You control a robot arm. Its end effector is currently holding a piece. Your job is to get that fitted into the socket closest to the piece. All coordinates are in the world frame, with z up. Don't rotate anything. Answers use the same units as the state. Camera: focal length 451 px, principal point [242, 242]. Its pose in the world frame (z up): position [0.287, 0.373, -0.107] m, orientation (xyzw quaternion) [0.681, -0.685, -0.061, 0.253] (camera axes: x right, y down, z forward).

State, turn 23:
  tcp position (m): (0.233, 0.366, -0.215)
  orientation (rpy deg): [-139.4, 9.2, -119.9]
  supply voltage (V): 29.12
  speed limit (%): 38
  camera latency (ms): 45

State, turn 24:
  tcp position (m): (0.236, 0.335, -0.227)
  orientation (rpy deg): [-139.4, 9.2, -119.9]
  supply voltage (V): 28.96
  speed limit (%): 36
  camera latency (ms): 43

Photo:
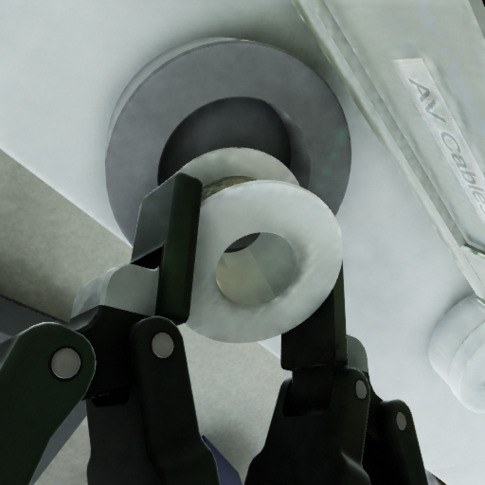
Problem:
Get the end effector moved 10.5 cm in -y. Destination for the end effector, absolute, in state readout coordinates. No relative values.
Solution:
(0.236, 0.230, -0.227)
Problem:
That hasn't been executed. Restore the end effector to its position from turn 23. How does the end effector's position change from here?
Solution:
(-0.003, 0.031, 0.012)
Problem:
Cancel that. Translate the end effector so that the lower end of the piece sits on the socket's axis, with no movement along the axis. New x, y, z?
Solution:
(0.250, 0.332, -0.227)
